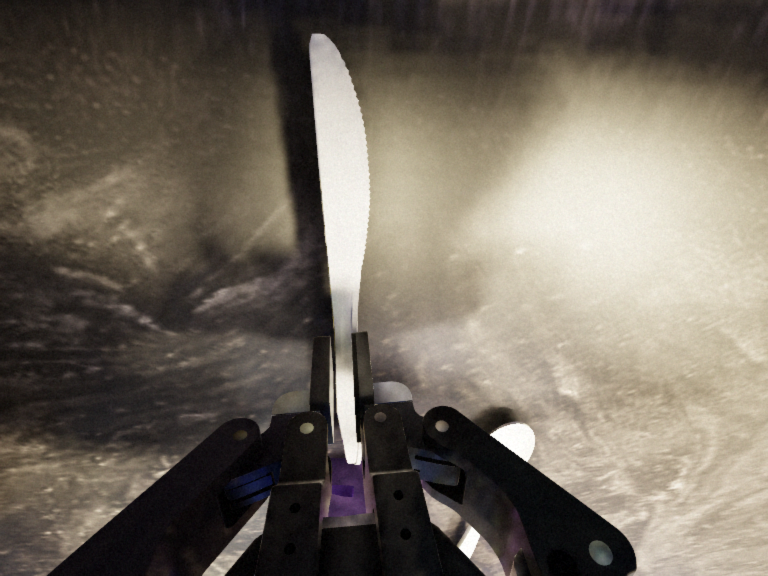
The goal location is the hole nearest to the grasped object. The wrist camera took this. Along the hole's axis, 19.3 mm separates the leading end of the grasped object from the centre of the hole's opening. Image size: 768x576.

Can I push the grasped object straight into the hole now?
Not yet. Swing the grasped object's tail end 8° right, pivoting on its leading end. Shift the grasped object 4.2 mm left and 2.3 mm closer to the camera. Then guide it straight in.
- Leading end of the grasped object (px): (353, 462)
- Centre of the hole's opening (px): (340, 491)
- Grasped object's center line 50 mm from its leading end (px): (350, 384)
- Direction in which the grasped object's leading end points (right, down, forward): [-0.01, 0.88, 0.48]
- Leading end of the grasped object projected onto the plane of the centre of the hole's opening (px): (349, 488)
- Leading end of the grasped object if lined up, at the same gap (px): (344, 464)
